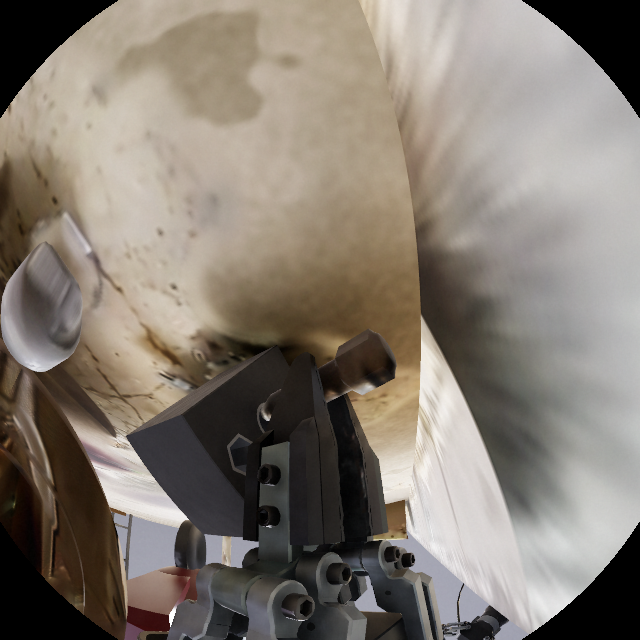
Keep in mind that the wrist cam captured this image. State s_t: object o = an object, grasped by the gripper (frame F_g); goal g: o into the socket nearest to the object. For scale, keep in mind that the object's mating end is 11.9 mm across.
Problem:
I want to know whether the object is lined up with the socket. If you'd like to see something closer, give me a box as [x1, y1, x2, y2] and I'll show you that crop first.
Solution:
[210, 330, 380, 500]
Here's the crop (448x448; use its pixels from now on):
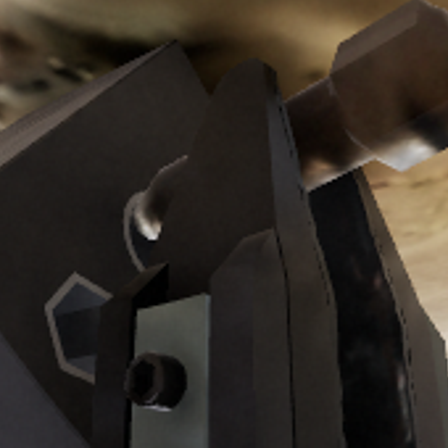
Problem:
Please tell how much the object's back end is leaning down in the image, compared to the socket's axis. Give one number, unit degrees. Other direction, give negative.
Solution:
-5
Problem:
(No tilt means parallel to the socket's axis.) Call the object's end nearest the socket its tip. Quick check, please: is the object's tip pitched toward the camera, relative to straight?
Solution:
No
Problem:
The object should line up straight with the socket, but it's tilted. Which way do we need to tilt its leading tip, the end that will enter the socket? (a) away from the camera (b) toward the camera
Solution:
b
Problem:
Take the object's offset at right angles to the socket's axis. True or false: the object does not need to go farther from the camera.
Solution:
False
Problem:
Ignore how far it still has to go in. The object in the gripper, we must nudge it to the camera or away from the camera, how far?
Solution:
Away from the camera, 5.6 mm.
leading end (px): (145, 222)
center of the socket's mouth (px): (157, 240)
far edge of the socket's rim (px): (179, 232)
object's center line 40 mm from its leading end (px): (369, 106)
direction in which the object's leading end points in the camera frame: [-0.79, 0.52, 0.33]
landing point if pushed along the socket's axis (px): (131, 227)
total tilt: 7°
